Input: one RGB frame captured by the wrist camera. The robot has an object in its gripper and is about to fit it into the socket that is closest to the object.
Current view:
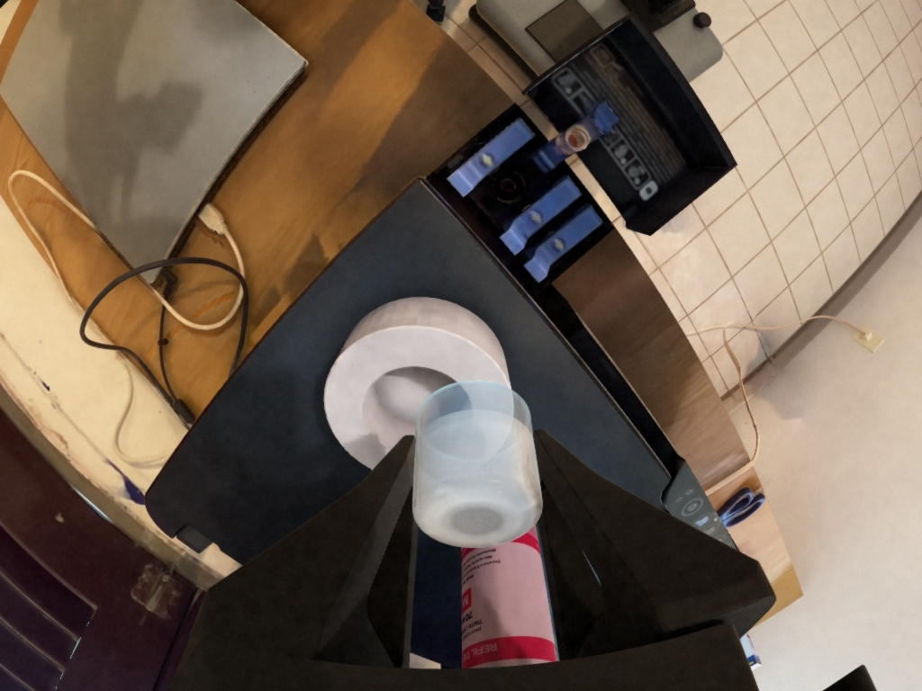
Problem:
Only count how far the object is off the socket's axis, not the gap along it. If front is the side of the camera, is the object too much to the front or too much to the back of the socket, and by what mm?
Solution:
Too much to the front, 8 mm.

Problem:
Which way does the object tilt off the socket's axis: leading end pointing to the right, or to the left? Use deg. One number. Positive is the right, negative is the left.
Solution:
-1

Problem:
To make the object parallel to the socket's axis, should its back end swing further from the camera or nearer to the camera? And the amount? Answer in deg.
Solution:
7° nearer

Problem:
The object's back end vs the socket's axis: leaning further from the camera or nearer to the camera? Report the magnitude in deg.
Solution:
7° further
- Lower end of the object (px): [473, 424]
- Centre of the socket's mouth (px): [417, 415]
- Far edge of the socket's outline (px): [416, 456]
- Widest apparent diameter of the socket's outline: 111 px
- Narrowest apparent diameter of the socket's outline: 90 px
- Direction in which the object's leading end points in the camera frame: [-0.01, -0.56, 0.83]
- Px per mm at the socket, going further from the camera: 2.3
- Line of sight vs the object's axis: 45°
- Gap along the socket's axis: 1.4 cm
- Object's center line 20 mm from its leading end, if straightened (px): [475, 468]
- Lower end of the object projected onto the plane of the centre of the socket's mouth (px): [472, 398]
